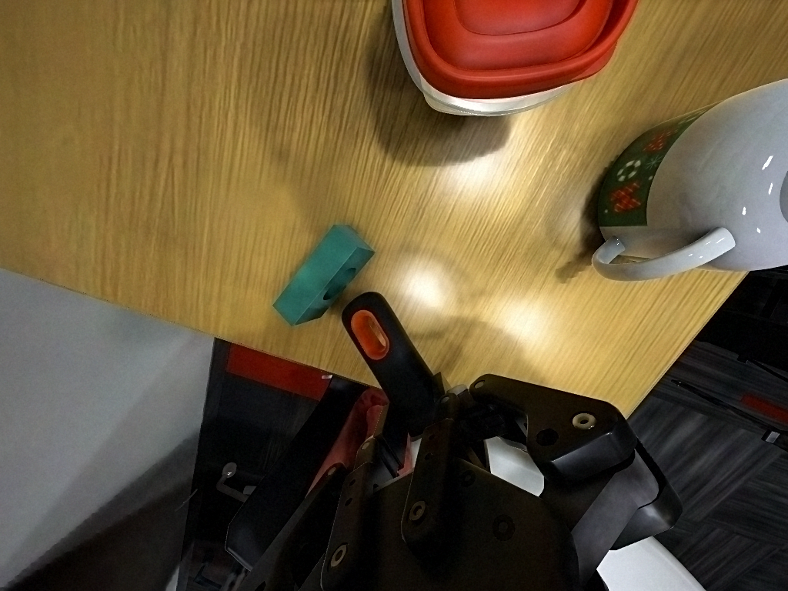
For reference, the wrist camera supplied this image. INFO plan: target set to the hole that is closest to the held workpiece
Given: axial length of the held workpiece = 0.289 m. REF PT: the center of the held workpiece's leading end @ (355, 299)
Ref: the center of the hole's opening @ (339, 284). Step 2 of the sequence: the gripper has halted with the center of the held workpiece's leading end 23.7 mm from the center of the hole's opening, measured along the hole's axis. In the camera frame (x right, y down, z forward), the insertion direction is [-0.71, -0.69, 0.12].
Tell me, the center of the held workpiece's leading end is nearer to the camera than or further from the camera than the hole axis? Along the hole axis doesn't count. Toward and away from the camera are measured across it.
Nearer
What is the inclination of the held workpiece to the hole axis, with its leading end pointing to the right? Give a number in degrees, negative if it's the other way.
11
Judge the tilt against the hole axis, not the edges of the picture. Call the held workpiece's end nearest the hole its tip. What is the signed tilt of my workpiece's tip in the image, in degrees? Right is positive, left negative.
11°
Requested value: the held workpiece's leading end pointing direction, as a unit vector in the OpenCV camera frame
[-0.56, -0.82, 0.14]
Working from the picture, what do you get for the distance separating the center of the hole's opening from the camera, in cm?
20.5 cm
